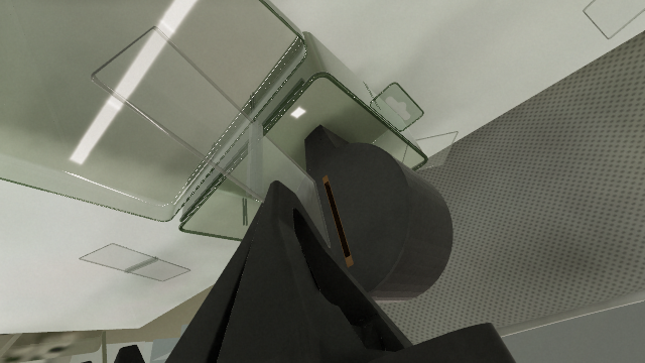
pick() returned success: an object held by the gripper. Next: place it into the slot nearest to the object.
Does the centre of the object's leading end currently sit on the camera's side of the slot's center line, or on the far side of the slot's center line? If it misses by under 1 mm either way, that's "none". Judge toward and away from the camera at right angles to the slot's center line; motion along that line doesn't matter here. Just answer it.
none
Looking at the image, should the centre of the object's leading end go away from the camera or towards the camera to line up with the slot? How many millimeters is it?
0 mm
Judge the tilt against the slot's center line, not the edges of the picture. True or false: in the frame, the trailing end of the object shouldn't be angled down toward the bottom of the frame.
False
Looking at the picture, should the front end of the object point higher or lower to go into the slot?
higher
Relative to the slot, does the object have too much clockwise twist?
No.
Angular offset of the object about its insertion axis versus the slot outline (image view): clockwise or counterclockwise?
counterclockwise
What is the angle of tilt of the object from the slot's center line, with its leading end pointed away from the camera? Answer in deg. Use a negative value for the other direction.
+4.5
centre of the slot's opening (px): (336, 215)
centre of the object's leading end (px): (321, 211)
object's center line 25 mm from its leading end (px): (295, 188)
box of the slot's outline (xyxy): [324, 180, 350, 257]
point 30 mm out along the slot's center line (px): (298, 203)
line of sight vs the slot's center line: 44.0°
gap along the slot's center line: 12 mm
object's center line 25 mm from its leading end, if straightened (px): (287, 200)
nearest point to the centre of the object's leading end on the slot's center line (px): (321, 211)
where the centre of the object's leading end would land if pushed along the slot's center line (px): (335, 215)
